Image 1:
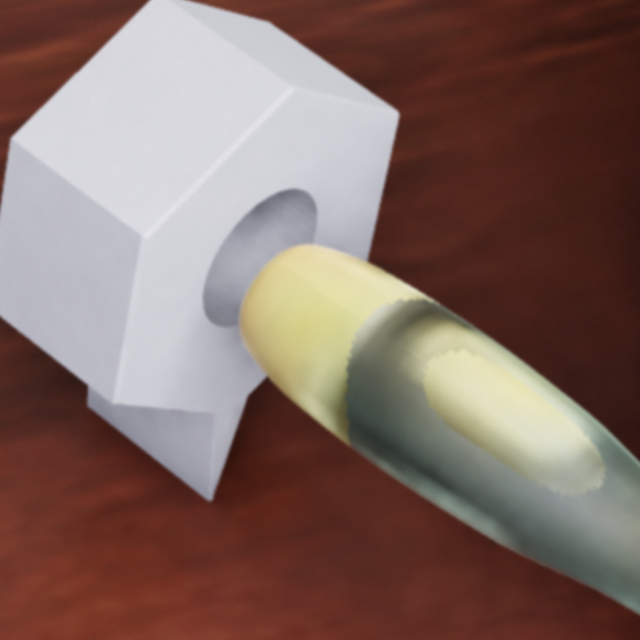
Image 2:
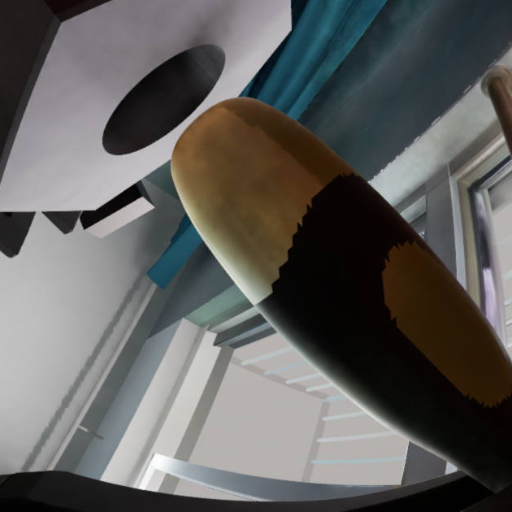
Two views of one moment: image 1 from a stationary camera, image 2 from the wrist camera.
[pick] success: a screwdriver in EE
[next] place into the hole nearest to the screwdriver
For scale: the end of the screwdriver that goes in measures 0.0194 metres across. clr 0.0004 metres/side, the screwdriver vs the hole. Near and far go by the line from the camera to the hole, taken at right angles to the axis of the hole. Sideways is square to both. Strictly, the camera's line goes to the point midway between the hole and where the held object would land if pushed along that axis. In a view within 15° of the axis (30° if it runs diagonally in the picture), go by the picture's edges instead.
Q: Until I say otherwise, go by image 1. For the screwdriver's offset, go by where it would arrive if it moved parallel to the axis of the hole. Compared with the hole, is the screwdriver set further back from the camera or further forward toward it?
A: Further forward

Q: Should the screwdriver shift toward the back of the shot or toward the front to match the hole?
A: Toward the back

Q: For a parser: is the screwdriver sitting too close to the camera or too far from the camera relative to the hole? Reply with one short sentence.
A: It is too close to the camera.

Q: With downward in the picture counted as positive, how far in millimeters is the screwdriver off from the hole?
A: +2 mm

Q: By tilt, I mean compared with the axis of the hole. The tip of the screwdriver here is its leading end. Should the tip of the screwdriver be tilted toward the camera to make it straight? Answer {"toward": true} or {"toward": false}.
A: {"toward": false}
